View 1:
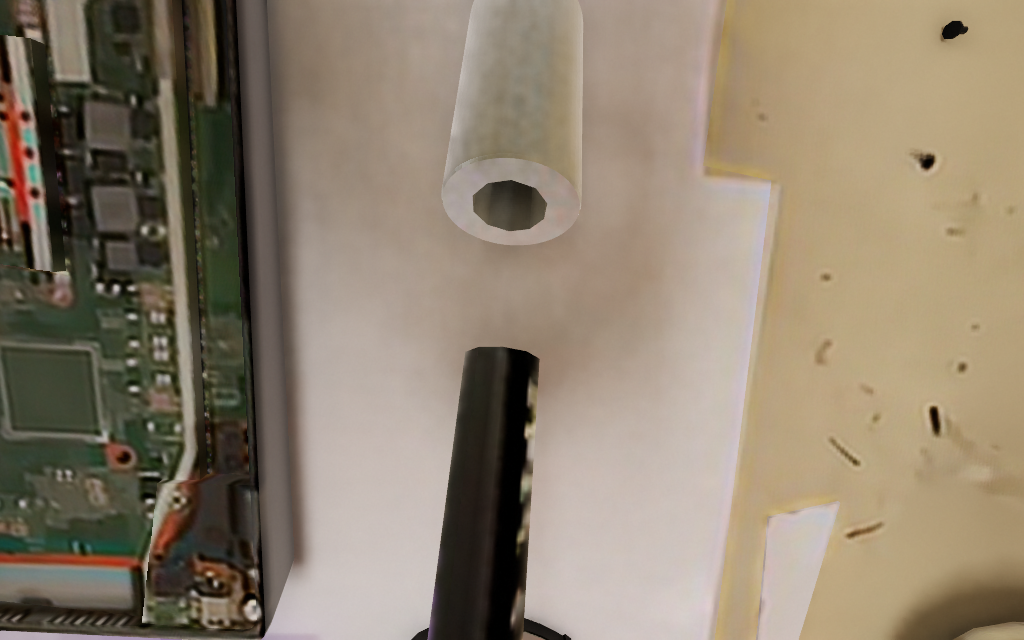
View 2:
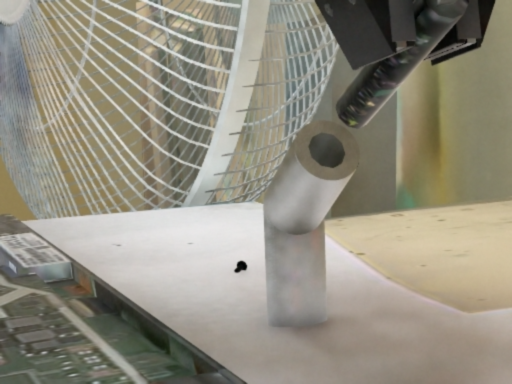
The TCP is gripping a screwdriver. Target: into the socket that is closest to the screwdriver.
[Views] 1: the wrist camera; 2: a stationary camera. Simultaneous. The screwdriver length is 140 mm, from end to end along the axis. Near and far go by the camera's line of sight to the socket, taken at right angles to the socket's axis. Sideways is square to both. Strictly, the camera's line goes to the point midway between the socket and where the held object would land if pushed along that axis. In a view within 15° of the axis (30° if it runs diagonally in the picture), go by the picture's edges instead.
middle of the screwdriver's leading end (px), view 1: [503, 356]
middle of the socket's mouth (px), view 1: [510, 207]
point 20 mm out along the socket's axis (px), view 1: [499, 334]
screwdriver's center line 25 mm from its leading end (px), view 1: [482, 578]
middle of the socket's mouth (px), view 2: [327, 150]
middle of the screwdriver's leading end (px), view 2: [352, 111]
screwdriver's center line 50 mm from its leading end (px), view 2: [416, 34]
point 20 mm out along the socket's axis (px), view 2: [347, 117]
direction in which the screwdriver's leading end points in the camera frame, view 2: [-0.24, 0.32, 0.92]
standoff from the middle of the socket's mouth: 22.9 mm
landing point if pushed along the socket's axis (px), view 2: [329, 149]
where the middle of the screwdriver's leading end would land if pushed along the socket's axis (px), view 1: [515, 207]
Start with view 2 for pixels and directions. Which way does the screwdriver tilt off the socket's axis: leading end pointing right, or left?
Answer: left
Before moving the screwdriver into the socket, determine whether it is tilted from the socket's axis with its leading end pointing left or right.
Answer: left
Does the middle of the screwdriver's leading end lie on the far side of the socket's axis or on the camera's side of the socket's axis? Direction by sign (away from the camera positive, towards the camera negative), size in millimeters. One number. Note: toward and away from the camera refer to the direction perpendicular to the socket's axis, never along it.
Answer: 0.6
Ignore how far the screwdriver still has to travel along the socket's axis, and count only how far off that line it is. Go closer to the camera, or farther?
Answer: Closer.
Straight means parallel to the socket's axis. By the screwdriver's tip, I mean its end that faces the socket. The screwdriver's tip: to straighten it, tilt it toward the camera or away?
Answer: Toward, by 5°.
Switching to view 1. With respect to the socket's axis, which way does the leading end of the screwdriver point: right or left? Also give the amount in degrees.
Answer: right, 1°
